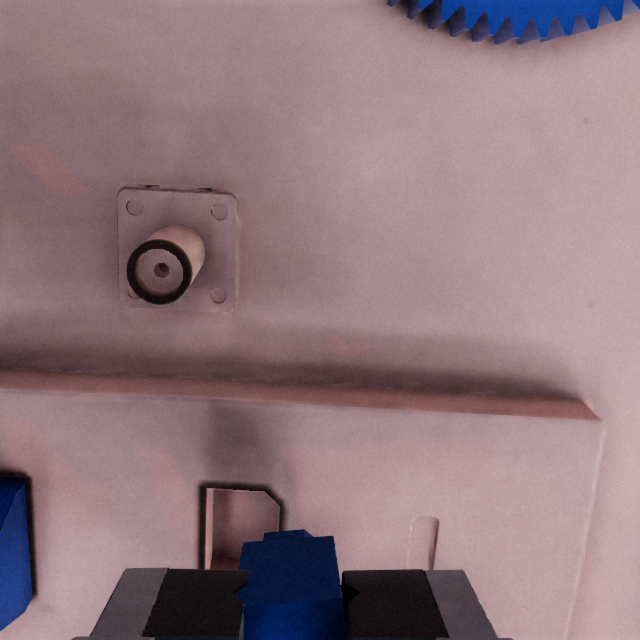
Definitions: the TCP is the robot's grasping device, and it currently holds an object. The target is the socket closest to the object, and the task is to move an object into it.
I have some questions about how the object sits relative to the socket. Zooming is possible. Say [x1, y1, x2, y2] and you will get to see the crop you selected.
[140, 330, 450, 640]
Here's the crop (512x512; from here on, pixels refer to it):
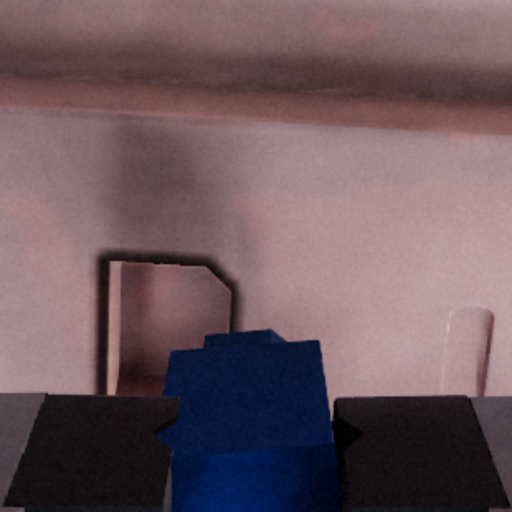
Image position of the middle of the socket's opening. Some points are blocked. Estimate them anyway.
(167, 359)
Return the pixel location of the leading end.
(258, 422)
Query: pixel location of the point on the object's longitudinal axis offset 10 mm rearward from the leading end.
(257, 482)
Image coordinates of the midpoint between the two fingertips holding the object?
(256, 476)
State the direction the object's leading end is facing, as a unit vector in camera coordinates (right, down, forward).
[-0.03, -0.10, 0.99]
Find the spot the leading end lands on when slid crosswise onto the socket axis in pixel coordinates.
(158, 421)
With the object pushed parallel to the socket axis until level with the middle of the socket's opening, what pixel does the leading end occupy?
(259, 360)
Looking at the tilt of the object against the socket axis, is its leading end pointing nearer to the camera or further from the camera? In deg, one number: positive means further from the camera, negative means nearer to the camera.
10
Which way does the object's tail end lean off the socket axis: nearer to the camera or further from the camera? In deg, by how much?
10° nearer
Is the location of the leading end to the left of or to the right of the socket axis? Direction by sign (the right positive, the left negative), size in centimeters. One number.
0.86
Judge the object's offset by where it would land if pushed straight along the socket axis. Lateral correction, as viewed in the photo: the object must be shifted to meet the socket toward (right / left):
Left
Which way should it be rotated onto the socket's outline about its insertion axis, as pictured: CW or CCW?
CW
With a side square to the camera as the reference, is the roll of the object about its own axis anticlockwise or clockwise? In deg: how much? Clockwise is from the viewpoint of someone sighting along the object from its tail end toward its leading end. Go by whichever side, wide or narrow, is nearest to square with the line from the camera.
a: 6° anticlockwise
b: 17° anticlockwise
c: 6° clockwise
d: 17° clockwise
a
